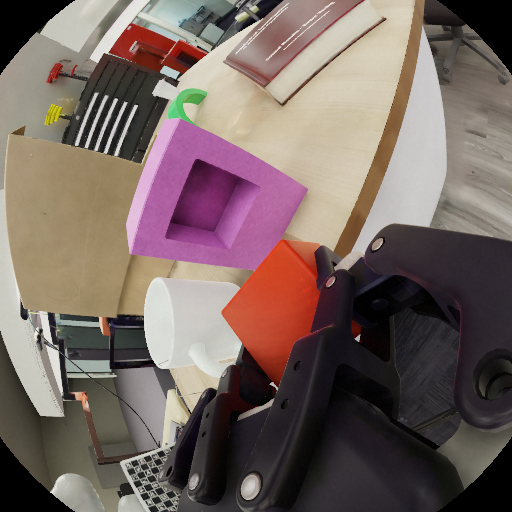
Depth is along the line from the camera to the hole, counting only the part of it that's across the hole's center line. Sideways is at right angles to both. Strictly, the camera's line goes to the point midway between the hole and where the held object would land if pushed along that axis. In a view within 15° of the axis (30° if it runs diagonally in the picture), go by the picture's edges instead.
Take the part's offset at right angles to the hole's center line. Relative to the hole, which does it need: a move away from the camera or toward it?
toward
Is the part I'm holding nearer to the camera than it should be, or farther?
It's farther than it should be.
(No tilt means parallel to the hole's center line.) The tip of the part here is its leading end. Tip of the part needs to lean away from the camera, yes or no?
Yes
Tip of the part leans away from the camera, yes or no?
No
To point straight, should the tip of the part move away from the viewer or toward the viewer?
away
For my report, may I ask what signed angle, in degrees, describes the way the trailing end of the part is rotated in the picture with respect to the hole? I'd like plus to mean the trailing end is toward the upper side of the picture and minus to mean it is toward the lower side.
-4°
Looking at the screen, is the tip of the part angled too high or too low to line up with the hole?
Too high
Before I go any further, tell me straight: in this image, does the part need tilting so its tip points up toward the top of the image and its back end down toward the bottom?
No
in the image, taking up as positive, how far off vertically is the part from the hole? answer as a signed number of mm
-2.8 mm
